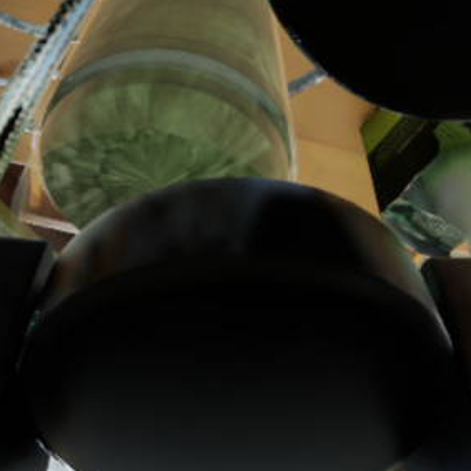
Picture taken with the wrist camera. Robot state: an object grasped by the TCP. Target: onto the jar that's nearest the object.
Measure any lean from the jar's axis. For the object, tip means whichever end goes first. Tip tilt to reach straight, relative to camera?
13.8° toward the camera.
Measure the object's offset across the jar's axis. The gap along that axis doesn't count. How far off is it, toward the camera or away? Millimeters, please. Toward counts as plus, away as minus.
+1 mm
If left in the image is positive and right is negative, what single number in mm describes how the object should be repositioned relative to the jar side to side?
+11 mm
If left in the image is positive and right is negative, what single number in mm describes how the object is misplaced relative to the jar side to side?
-11 mm
